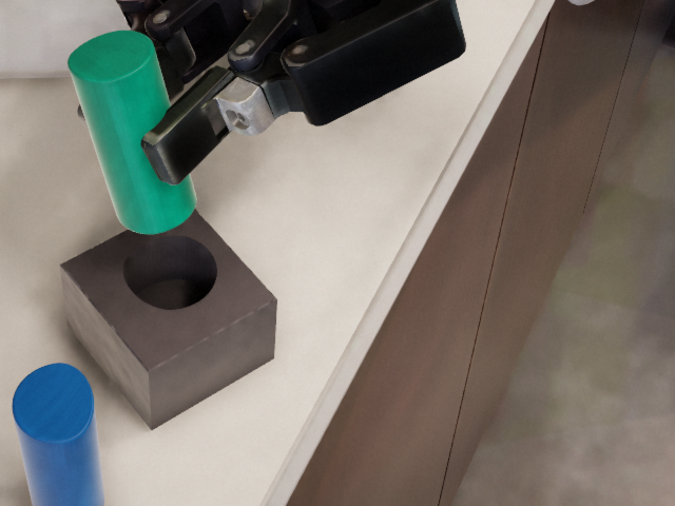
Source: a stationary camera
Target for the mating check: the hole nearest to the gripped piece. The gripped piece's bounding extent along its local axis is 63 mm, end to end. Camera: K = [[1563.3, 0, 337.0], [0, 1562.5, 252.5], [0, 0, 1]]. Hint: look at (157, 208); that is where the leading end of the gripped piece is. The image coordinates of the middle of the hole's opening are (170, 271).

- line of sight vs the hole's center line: 38 degrees
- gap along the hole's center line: 33.4 mm
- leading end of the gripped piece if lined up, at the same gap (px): (168, 210)
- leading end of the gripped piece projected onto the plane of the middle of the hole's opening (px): (159, 269)
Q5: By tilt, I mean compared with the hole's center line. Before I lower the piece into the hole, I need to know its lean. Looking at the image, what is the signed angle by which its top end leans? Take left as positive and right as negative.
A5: 12°
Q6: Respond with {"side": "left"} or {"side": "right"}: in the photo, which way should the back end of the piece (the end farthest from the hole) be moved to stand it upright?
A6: {"side": "right"}
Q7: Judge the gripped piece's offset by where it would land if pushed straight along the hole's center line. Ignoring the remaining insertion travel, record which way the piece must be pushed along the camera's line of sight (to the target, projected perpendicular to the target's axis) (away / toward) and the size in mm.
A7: Toward, 1.1 mm
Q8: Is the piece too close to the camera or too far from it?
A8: Too far
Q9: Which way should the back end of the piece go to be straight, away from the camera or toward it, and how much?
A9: Toward the camera, 11 degrees.
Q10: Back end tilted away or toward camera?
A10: away
